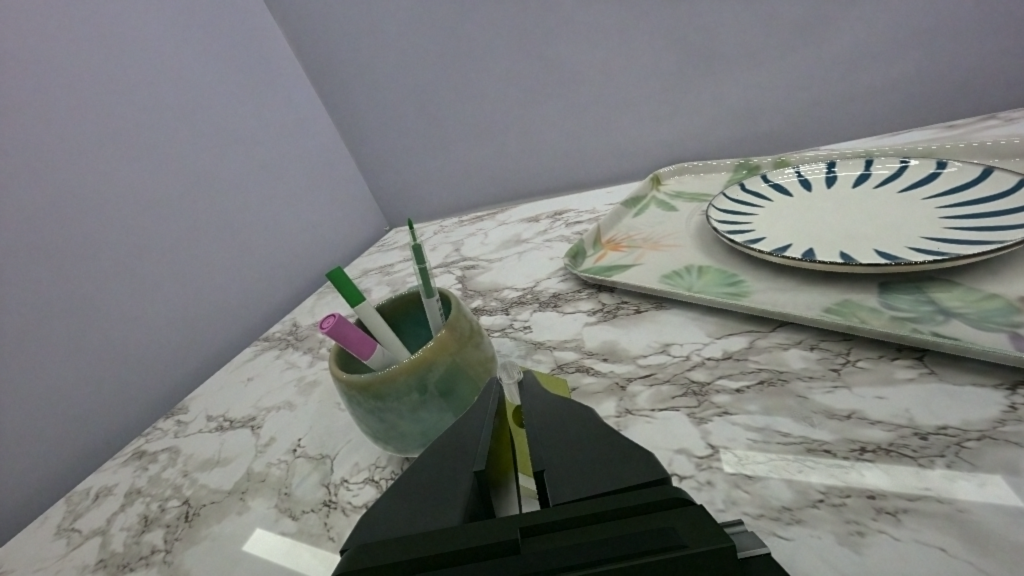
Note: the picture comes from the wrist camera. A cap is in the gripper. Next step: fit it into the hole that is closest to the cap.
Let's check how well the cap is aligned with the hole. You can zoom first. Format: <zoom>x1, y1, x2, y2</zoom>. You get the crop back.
<zoom>450, 320, 590, 460</zoom>
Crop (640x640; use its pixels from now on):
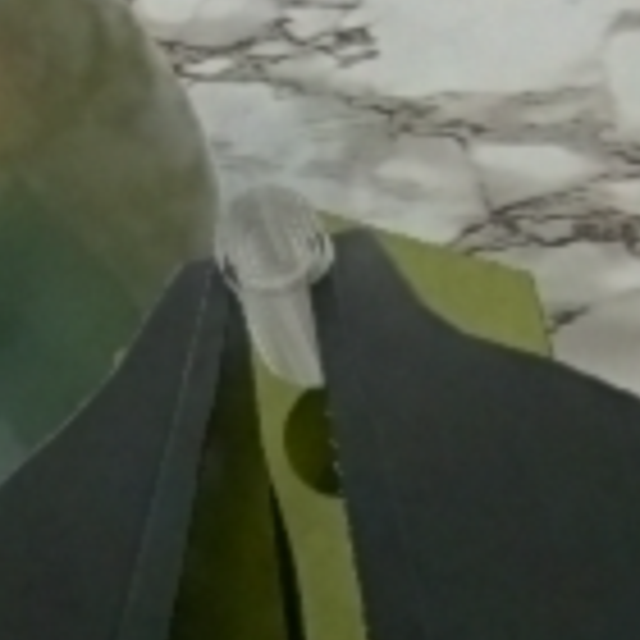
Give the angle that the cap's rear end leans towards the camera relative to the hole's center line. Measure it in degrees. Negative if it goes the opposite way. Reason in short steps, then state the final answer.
Leading end at (309, 333)
30 mm back along its center line: (281, 269)
If it were straight, that would be at (265, 193)
The difference has a component of 73.0 px towards the camera
At about 10.47 px/mm, that's 73.0 / 10.47 = 7.0 mm
Its rear end leans asin(7.0 / 30) = 13° that way, so its leading end points away from the camera
Answer: 13
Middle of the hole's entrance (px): (342, 435)
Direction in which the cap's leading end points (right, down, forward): [0.09, 0.47, 0.88]
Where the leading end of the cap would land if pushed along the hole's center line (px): (336, 421)
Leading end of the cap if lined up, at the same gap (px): (316, 347)
